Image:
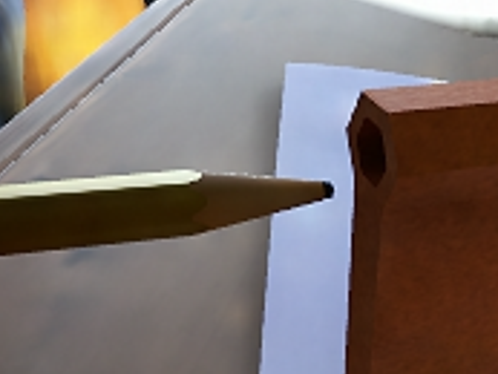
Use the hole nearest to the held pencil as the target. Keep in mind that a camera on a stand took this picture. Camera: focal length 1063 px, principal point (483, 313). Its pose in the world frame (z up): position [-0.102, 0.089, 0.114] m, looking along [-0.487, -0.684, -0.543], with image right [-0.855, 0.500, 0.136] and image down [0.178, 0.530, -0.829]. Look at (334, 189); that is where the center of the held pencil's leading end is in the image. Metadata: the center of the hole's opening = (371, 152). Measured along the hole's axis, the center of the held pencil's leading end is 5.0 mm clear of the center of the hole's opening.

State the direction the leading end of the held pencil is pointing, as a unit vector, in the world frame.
[-0.99, 0.16, 0.05]

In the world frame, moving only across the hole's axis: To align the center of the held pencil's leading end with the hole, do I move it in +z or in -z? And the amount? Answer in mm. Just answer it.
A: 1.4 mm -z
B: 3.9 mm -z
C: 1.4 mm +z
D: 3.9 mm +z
D

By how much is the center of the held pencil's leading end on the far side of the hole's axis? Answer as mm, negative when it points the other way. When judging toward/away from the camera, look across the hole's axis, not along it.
+1.1

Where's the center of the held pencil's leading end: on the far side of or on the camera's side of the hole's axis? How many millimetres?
Far side, 1.1 mm

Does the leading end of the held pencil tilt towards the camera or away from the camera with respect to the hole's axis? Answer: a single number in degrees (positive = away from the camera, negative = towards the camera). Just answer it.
-9.6

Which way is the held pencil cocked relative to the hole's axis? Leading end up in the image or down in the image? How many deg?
Down, 1.8 deg

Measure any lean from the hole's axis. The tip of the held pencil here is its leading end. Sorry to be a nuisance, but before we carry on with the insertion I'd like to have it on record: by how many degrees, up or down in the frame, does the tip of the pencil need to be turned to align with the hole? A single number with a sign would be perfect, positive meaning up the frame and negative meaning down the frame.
+1.8°

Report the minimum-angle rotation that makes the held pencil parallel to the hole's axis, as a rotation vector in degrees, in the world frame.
[0, -3, 9]
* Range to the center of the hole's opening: 13.2 cm
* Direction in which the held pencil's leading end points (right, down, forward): [0.93, -0.13, 0.34]
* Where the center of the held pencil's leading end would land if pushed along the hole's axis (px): (371, 184)
